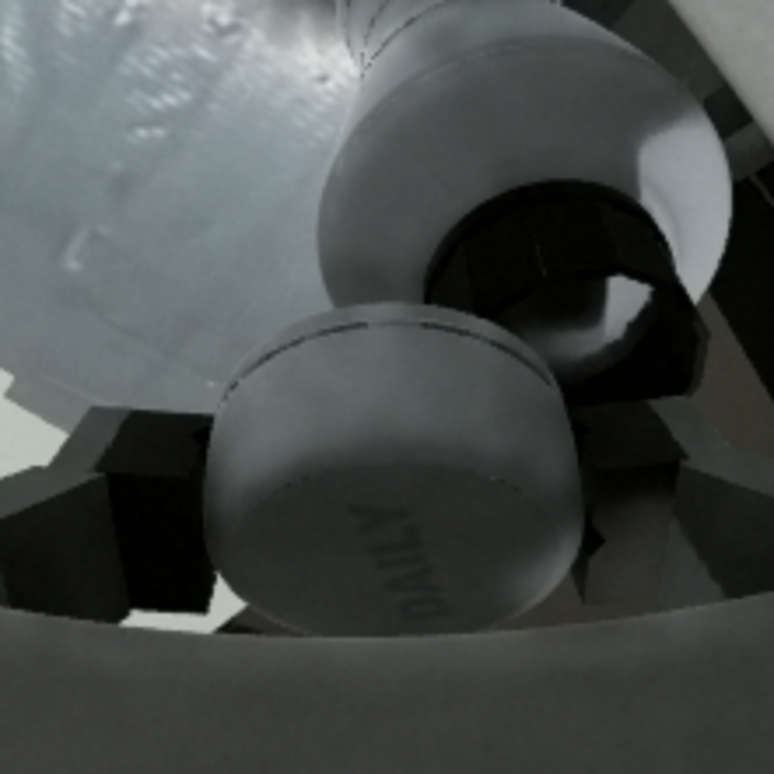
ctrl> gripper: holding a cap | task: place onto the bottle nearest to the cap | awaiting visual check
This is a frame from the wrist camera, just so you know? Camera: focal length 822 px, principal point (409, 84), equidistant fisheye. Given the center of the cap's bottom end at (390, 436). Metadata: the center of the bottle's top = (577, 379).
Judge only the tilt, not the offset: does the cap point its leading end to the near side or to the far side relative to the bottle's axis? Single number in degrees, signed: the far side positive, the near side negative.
1
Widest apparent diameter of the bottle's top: 279 px
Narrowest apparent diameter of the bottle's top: 192 px
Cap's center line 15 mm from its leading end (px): (394, 537)
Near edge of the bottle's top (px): (567, 268)
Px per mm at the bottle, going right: 8.1
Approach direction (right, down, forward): [-0.06, -0.38, 0.92]
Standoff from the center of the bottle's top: 6 mm
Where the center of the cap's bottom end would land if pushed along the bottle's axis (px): (388, 401)
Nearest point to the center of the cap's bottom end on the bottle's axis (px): (588, 412)
